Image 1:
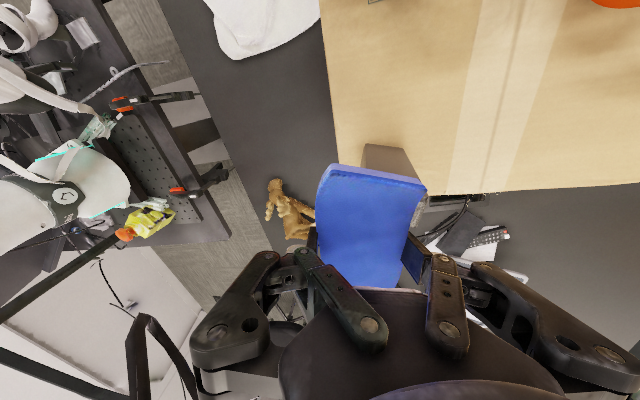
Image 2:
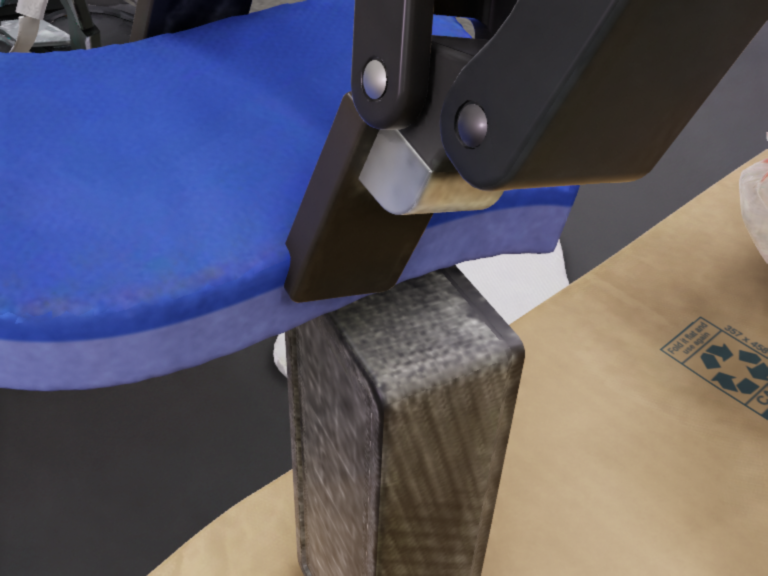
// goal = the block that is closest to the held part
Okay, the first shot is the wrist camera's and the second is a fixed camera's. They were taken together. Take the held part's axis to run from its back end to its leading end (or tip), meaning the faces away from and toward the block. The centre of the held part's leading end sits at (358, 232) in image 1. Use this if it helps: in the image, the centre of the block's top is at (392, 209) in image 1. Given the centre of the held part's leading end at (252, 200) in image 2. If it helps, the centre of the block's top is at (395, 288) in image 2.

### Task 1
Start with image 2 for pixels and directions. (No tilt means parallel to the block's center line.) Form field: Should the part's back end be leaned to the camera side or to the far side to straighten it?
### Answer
The back end should be leaned 5° to the far side.
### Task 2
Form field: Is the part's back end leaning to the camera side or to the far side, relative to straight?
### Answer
The back end leans 5° to the camera side.
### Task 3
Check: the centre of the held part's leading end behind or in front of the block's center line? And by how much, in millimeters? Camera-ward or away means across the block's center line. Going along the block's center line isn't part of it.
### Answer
Behind, 13.4 mm
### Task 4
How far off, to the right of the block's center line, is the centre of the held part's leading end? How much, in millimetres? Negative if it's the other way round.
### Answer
-28.3
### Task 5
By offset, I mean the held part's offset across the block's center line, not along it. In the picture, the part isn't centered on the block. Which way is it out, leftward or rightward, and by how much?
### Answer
Leftward, 28.3 mm
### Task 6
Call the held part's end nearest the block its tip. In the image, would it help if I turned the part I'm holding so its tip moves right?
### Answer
Yes
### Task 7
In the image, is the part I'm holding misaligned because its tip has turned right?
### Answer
No
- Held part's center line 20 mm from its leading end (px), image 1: (361, 248)
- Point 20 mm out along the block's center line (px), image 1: (395, 224)
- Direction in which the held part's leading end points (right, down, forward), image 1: [0.04, -0.46, 0.89]
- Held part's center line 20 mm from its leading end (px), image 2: (259, 118)
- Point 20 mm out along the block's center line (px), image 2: (400, 206)
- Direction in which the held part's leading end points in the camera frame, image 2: [-0.17, 0.68, 0.71]
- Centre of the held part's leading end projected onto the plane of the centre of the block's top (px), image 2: (255, 246)
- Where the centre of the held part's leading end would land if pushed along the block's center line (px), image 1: (358, 223)
